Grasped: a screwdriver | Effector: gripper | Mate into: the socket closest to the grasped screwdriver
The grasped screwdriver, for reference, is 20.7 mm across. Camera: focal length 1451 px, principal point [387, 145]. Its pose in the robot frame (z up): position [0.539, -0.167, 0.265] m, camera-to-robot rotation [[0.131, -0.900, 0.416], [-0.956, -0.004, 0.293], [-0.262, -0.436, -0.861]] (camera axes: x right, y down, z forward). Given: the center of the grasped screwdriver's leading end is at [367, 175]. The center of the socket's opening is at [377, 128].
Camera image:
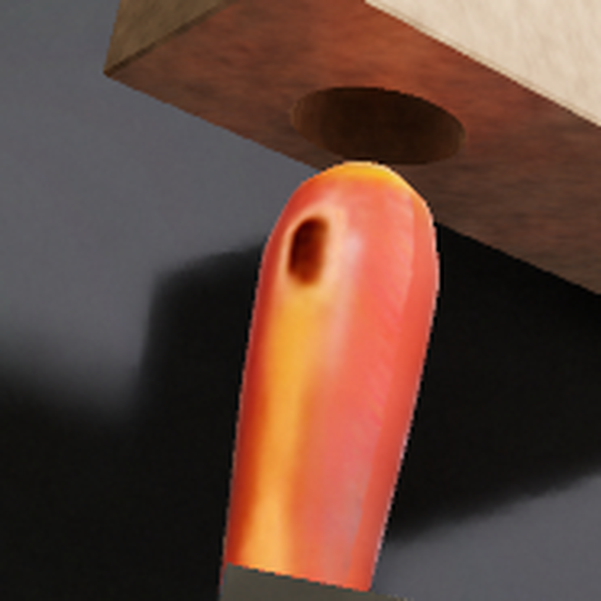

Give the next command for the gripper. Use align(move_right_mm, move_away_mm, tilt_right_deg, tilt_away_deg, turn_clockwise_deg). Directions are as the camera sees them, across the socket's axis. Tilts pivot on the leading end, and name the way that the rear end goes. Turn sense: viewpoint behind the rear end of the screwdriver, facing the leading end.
align(0.4, 4.2, 1, 0, 0)
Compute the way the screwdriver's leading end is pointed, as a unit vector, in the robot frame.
[1.00, -0.03, 0.00]
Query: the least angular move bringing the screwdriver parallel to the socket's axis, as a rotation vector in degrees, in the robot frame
[0, 0, 2]
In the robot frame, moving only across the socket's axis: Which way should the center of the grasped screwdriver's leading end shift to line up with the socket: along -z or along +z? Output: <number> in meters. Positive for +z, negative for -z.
-0.0041
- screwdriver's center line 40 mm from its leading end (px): [308, 508]
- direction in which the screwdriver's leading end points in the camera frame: [0.16, -0.90, 0.41]
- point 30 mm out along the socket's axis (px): [343, 358]
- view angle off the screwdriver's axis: 67 degrees
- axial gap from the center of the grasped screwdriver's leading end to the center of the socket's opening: 0.0083 m
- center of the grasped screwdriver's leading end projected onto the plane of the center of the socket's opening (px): [377, 113]
